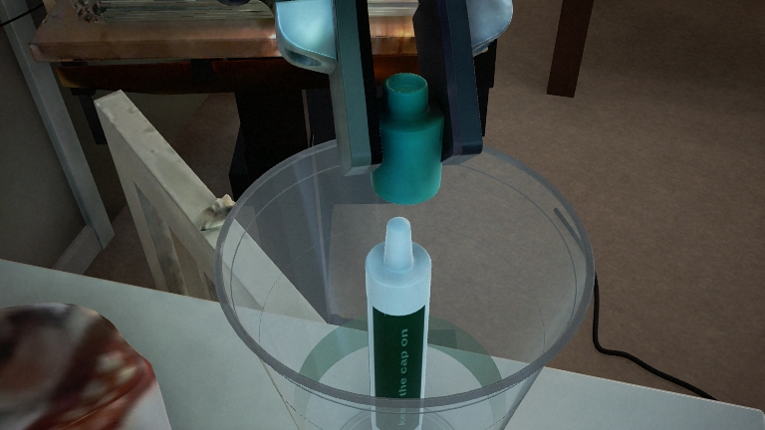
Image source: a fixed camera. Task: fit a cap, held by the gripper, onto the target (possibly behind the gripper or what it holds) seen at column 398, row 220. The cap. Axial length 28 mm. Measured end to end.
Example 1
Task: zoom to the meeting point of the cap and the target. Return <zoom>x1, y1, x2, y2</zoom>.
<zoom>320, 40, 540, 260</zoom>
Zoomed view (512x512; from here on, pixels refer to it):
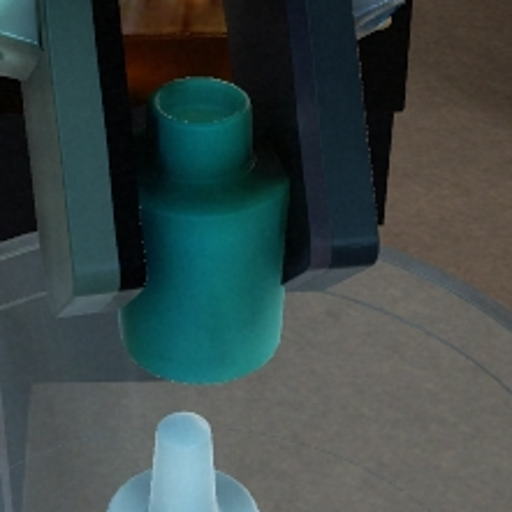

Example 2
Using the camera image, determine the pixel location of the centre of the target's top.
(184, 420)

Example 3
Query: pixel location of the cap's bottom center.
(199, 336)

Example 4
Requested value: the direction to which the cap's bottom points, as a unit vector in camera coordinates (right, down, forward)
[0.02, 0.79, 0.61]

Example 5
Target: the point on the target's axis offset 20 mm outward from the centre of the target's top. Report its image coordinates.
(186, 277)

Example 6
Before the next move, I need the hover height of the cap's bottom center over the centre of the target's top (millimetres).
11.7

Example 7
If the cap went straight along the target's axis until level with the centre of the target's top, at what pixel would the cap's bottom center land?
(197, 416)

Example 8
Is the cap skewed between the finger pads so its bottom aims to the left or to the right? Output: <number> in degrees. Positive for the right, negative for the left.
2.5

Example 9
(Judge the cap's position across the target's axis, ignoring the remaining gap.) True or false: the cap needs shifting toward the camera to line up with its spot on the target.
True

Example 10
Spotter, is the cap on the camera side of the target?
No

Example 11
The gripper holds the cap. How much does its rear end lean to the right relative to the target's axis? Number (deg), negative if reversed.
-1.2

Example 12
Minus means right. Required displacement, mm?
1.5 mm

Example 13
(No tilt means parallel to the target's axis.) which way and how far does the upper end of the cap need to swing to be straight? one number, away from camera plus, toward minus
-4.9°

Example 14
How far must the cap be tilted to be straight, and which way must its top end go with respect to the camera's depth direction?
4.9 degrees, top end toward the camera
